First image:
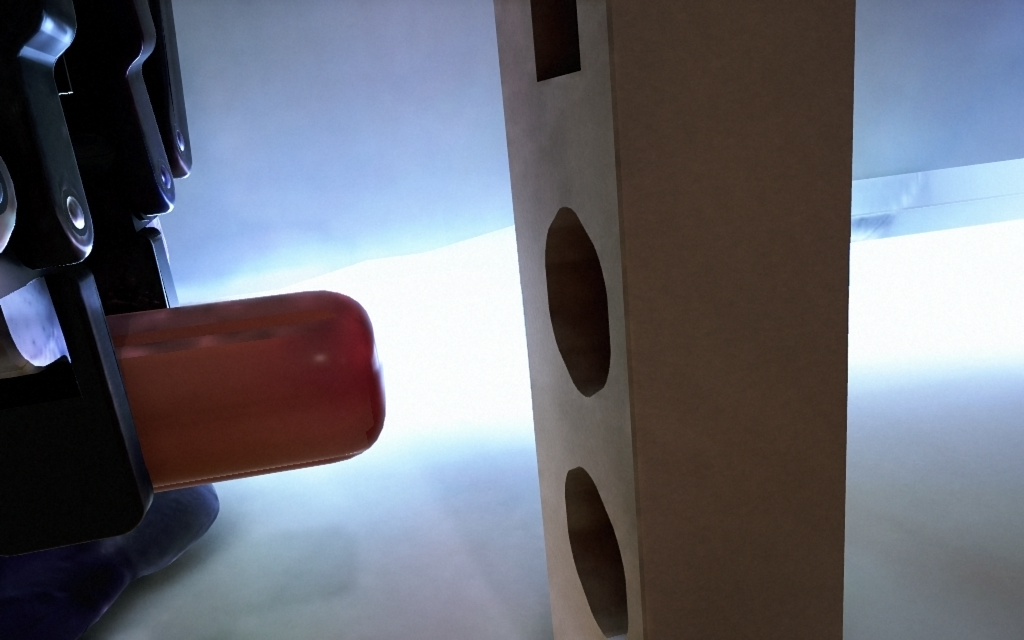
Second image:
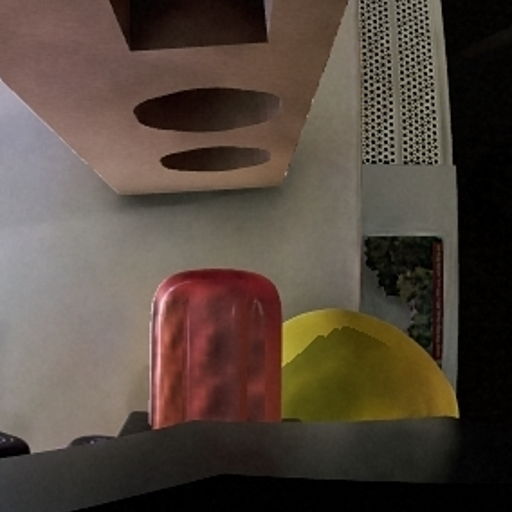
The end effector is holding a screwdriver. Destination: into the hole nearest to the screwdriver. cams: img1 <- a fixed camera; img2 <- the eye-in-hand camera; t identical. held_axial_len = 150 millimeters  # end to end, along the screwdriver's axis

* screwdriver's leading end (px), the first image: [384, 368]
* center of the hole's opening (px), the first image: [574, 303]
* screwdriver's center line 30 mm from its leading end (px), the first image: [198, 395]
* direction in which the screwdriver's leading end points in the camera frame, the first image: [0.98, -0.14, 0.16]
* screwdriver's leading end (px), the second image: [217, 268]
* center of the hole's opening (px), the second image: [208, 112]
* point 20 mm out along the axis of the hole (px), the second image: [213, 201]
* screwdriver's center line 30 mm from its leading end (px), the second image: [216, 402]
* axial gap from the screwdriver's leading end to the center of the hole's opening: 34.4 mm
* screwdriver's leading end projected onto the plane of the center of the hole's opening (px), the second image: [209, 119]
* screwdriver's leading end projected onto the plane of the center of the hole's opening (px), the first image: [576, 335]
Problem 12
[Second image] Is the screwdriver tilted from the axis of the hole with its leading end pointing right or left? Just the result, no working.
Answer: right
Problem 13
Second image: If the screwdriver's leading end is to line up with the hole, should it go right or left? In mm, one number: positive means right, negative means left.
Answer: 0.0
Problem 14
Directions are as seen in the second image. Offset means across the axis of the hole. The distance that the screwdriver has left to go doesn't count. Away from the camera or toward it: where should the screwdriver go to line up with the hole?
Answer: Toward it
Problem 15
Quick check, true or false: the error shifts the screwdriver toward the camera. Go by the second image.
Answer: False
